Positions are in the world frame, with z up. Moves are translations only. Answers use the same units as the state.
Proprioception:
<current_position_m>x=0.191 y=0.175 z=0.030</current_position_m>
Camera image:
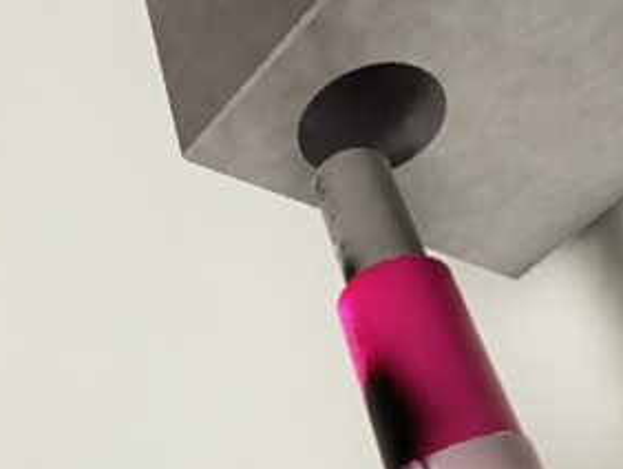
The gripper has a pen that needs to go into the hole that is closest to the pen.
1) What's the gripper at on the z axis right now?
0.030 m
